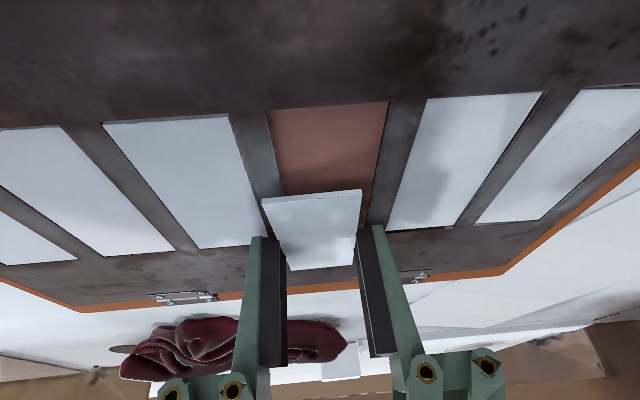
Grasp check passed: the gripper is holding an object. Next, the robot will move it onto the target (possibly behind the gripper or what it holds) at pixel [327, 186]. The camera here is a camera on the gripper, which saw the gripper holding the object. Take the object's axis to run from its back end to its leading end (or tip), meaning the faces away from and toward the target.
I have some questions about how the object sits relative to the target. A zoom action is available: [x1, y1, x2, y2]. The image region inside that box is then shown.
[200, 0, 570, 370]
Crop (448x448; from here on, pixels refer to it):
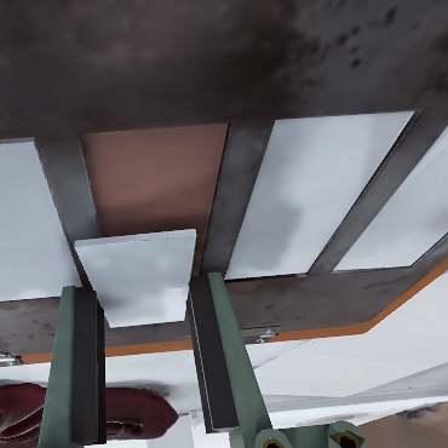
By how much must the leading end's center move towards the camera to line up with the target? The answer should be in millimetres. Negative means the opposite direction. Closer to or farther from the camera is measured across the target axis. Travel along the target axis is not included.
29
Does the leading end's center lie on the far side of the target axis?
yes
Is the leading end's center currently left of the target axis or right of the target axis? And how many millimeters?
7 mm left
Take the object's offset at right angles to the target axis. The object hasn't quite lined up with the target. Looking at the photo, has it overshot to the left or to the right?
It has overshot to the left.
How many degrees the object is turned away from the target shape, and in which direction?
2.0° counterclockwise
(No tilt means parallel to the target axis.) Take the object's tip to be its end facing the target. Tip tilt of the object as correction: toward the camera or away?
As correction, the tip should be tilted 5.2° away from the camera.
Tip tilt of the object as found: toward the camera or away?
As found, the tip is tilted 5.2° toward the camera.
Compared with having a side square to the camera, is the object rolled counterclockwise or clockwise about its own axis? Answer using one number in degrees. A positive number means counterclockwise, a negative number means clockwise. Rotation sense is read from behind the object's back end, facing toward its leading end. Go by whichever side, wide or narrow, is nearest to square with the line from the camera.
1.2
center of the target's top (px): (154, 226)
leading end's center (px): (142, 287)
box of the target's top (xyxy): [78, 117, 229, 288]
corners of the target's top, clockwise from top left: (78, 127), (229, 117), (197, 281), (111, 288)
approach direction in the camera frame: [-0.08, -0.80, 0.60]
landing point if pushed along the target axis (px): (141, 274)
